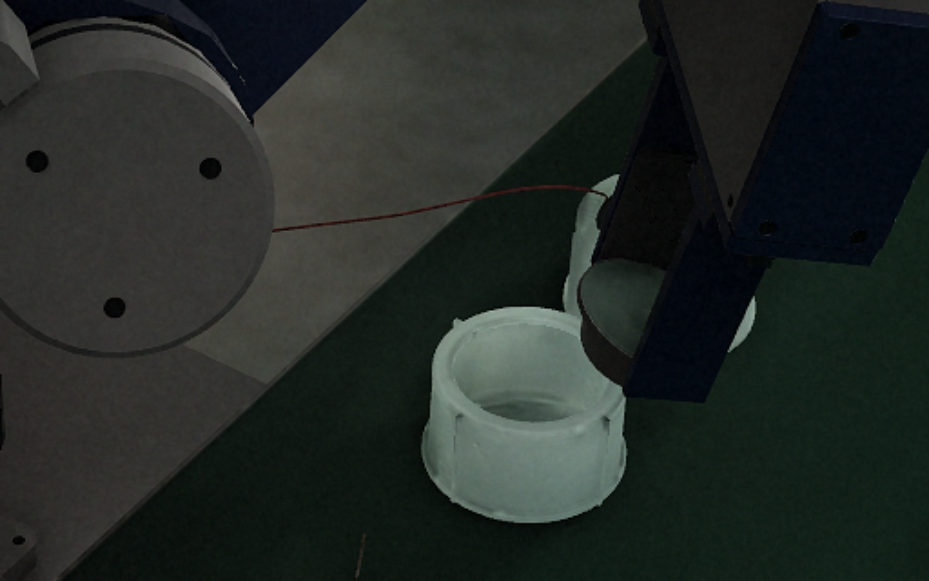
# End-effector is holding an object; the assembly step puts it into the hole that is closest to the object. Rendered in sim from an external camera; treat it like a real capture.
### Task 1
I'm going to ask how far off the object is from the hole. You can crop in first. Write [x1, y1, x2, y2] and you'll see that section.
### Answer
[379, 31, 929, 581]
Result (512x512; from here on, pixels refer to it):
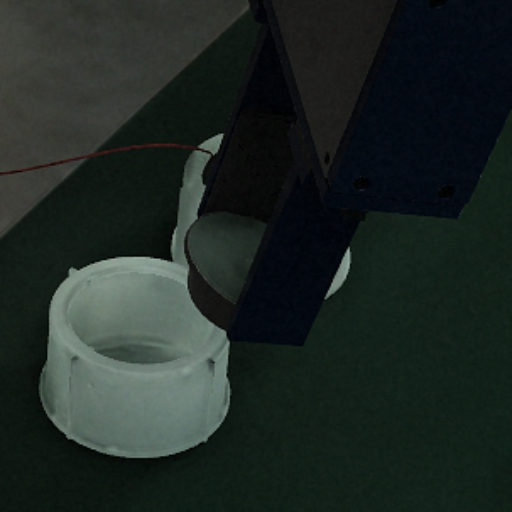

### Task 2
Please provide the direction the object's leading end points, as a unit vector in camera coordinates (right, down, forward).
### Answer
[-0.40, 0.70, 0.59]

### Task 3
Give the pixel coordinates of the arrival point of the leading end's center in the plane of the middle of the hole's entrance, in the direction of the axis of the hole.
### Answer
(228, 316)

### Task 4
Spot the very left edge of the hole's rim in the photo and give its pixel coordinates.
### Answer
(68, 307)

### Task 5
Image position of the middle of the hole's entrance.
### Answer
(140, 314)

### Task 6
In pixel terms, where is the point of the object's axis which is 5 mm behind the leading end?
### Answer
(236, 294)

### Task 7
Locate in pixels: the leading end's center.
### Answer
(230, 304)

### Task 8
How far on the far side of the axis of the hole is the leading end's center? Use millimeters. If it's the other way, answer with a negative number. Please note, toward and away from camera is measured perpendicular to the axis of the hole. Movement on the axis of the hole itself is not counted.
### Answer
3.3

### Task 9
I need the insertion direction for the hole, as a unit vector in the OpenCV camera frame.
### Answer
[-0.05, 0.77, 0.64]

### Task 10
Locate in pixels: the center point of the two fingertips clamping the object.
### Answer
(249, 276)

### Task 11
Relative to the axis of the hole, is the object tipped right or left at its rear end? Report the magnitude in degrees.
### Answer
21° right

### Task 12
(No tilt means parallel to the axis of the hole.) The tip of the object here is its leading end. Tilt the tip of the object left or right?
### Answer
Right

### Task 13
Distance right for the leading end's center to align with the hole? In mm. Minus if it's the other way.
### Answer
-30.1

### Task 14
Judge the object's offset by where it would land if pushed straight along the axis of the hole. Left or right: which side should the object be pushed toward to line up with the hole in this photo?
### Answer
left

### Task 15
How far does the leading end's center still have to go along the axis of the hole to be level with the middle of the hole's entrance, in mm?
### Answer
5.2 mm

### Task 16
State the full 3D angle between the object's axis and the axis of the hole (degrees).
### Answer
21
